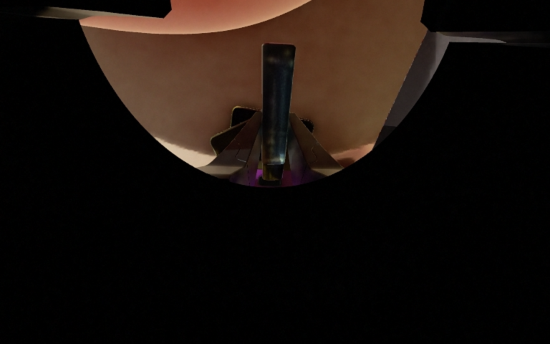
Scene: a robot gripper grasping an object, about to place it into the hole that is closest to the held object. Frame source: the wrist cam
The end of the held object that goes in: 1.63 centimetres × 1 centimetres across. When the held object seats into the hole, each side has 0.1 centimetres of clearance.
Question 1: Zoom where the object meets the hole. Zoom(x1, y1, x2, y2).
zoom(220, 110, 340, 230)
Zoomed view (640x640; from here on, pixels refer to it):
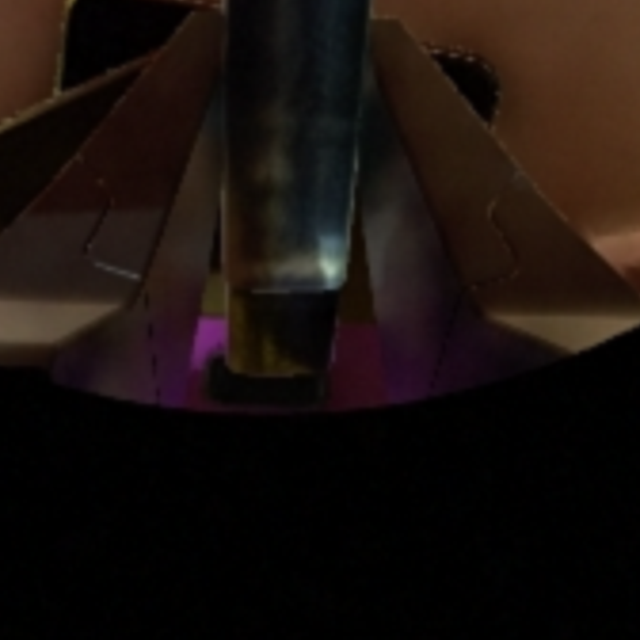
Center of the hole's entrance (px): (266, 379)
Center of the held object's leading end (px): (278, 358)
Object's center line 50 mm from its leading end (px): (294, 45)
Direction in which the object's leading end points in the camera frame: [-0.05, 0.78, 0.62]
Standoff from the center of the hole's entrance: 6.4 mm
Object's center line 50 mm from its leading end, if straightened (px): (291, 49)
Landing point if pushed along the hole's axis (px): (277, 389)
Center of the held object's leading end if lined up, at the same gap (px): (267, 349)

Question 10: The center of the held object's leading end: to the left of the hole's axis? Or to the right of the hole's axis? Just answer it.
Right

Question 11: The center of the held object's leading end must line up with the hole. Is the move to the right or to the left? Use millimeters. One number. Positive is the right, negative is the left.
-1.9

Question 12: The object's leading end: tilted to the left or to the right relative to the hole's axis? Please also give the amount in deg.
0 degrees
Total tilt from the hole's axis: 2 degrees
